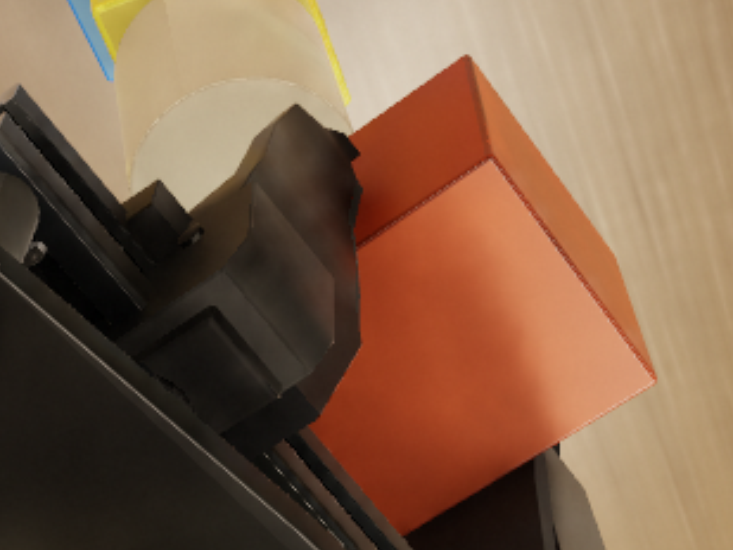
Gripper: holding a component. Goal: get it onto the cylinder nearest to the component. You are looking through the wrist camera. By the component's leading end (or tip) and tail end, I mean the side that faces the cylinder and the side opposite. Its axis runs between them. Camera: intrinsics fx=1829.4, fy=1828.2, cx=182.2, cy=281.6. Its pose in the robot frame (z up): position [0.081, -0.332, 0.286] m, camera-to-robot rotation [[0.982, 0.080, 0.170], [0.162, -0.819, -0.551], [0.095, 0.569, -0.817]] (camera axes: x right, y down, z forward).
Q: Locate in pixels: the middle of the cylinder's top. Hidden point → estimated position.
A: (246, 182)

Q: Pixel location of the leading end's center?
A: (320, 305)

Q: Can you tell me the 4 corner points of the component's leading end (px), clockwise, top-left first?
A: (33, 353), (467, 51), (619, 255), (190, 528)

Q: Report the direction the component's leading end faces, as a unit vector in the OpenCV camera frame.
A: [0.06, -0.42, 0.90]

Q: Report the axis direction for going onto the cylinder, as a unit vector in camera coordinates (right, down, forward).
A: [-0.10, -0.57, 0.82]

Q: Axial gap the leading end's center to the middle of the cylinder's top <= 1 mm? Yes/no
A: no

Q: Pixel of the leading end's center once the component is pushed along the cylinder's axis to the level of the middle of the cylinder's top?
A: (283, 170)

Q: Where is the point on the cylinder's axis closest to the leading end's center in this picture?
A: (278, 318)

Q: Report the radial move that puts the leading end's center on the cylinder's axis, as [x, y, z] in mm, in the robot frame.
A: [-4.4, -2.2, 0.0]

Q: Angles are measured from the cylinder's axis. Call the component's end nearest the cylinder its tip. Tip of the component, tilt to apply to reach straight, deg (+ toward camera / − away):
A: 12°

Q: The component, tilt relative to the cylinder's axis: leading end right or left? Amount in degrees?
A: right, 6°

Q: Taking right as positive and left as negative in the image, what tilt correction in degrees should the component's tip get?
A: -6°

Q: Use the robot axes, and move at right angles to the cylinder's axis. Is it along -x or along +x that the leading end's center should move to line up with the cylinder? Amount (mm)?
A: -x, 4.4 mm
